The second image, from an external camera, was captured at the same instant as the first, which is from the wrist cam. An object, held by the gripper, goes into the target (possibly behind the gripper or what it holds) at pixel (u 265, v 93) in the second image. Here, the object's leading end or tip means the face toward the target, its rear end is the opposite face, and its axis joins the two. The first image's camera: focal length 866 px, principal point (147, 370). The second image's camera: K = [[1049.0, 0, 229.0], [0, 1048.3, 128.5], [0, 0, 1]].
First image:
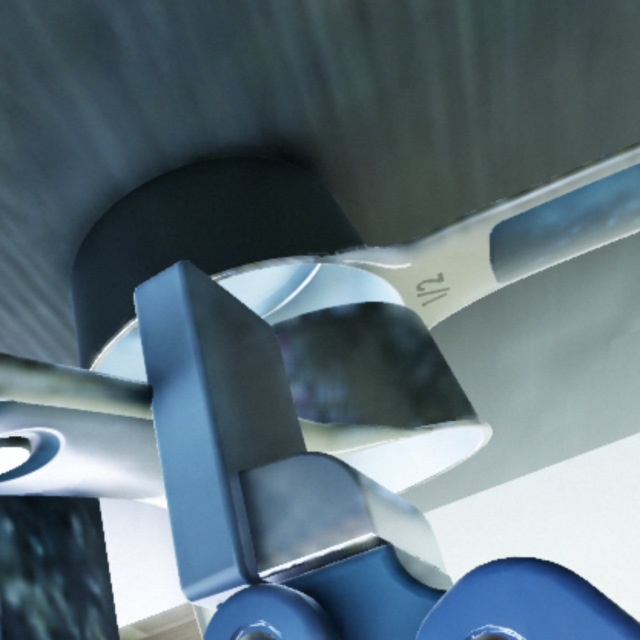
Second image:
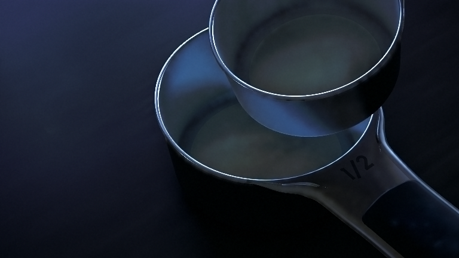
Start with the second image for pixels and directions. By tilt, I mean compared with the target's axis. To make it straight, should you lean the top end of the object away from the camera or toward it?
away
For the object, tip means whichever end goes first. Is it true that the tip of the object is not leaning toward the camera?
Yes
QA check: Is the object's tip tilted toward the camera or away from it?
The tip is tilted 7° away from the camera.
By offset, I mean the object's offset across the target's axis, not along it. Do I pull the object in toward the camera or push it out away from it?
Pull it in toward the camera, 2.1 mm.
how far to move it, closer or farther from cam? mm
closer, 2.1 mm
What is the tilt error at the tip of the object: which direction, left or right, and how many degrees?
Right, 9°
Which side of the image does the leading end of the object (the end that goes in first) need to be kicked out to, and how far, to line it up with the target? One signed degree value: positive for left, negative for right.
9°
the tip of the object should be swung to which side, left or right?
left
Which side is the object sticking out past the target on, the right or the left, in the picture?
right
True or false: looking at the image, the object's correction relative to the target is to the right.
False
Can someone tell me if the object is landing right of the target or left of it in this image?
It's landing right of it.
